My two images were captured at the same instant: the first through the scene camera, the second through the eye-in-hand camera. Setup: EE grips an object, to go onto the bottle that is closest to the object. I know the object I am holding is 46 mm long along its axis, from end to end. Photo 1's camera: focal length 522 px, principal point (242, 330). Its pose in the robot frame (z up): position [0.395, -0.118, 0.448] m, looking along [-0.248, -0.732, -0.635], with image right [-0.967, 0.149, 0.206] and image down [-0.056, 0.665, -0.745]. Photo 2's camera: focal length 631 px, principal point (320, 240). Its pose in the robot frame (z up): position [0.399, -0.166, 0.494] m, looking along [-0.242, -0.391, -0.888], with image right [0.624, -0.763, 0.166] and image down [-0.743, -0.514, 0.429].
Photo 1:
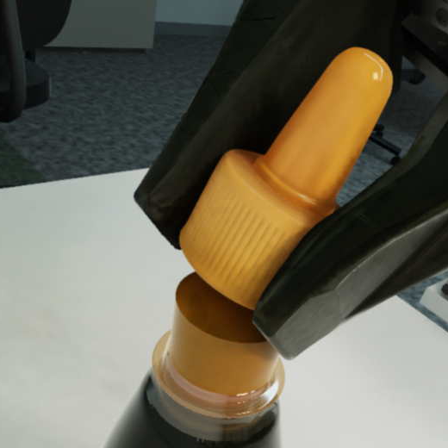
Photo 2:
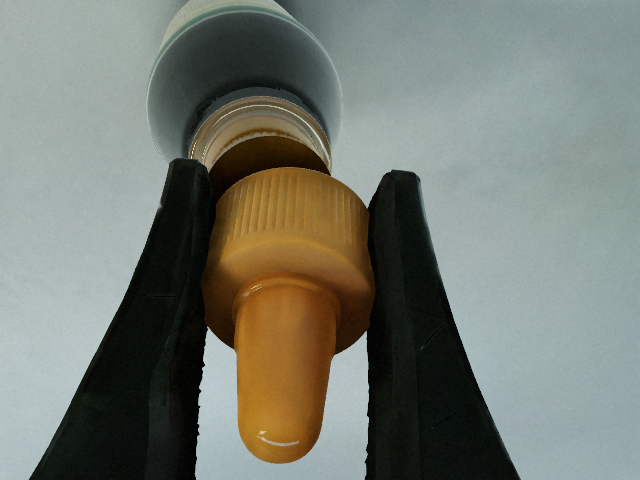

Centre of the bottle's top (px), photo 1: (235, 301)
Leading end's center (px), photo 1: (244, 267)
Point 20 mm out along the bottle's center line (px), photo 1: (257, 217)
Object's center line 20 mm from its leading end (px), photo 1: (293, 188)
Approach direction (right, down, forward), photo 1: [-0.21, 0.74, 0.63]
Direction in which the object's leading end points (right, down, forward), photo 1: [-0.47, 0.71, 0.52]
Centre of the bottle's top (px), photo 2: (269, 200)
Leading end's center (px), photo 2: (291, 234)
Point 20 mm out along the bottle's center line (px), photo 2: (281, 246)
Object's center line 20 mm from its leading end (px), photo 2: (287, 311)
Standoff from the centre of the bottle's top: 4.5 mm
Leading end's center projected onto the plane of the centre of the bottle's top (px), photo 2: (288, 224)
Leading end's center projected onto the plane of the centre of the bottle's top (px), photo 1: (240, 284)

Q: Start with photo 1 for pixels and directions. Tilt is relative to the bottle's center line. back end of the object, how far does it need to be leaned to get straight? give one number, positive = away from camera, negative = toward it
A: -6°

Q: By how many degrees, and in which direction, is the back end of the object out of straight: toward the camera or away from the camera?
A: 6°, away from the camera

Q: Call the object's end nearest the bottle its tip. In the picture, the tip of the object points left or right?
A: left

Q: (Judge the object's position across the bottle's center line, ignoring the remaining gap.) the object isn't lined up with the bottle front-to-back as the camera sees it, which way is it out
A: back, away from the camera

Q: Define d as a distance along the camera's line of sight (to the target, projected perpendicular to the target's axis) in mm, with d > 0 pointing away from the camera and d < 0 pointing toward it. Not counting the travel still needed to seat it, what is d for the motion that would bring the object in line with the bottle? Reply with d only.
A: -6.5

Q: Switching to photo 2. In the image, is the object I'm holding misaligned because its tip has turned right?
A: Yes

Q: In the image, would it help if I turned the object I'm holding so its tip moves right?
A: No
